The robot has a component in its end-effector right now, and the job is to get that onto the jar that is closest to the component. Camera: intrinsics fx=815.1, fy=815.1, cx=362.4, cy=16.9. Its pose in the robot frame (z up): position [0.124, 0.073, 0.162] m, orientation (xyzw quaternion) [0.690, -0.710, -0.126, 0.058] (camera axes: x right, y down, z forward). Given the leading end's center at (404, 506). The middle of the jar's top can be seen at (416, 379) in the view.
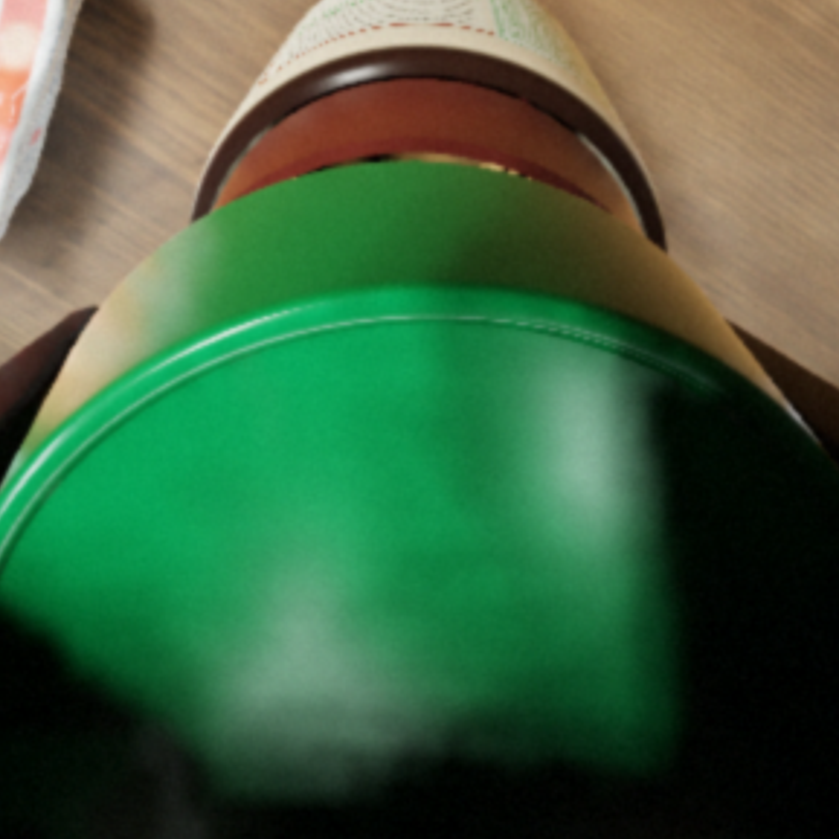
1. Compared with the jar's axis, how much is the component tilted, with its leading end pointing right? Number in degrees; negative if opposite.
-6
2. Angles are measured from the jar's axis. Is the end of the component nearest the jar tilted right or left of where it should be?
left
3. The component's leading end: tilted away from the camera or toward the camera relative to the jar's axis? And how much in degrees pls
away, 5°
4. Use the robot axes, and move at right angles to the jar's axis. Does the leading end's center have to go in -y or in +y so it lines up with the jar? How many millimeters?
-y, 0.6 mm
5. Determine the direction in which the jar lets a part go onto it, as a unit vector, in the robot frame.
[0.00, 0.00, -1.00]
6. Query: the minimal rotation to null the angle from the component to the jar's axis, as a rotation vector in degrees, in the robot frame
[-6, -4, 0]
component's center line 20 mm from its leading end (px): (424, 734)
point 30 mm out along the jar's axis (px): (405, 645)
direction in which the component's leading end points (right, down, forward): [-0.02, -0.18, 0.98]
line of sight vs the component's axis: 42°
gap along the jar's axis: 17.5 mm
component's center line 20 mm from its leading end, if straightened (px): (392, 751)
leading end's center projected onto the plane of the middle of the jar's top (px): (411, 377)
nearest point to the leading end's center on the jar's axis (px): (411, 509)
